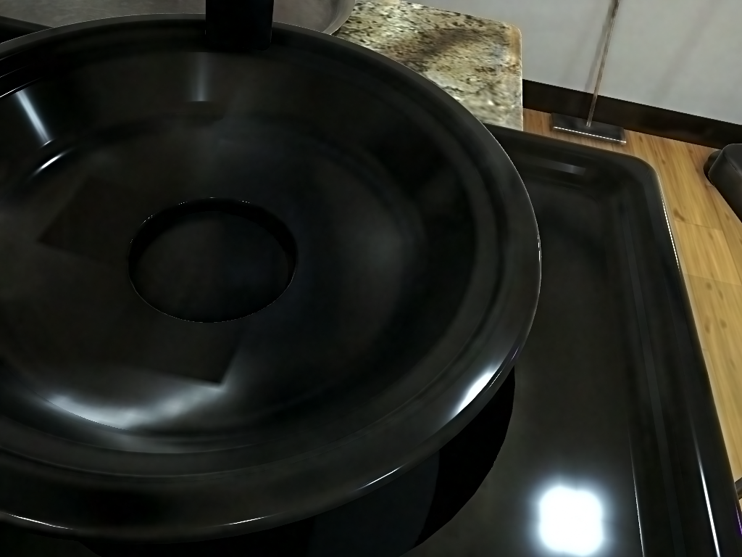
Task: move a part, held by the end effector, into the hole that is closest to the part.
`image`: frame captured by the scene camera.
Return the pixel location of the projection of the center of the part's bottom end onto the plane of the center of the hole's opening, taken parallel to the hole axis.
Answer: [219, 319]

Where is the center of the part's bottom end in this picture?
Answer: [215, 265]

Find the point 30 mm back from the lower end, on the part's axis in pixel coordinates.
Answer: [210, 189]

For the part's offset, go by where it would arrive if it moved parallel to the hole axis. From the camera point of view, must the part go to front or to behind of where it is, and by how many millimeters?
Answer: To front, 5.0 mm

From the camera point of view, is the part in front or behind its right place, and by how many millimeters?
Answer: Behind, 5.0 mm

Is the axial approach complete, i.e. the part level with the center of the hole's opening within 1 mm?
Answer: No

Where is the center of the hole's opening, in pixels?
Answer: [272, 328]

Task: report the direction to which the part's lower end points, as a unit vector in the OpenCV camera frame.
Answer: [-0.15, 0.66, 0.73]

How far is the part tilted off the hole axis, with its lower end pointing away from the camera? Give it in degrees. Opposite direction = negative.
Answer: 1

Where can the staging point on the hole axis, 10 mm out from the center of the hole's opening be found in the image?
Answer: [273, 309]

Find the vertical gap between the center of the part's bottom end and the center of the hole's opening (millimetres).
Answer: 26.1 mm

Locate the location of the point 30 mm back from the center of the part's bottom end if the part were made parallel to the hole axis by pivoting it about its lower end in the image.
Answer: [209, 187]

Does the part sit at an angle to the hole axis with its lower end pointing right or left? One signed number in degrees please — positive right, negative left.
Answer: -1

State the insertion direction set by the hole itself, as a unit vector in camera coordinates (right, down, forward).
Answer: [-0.13, 0.68, 0.72]
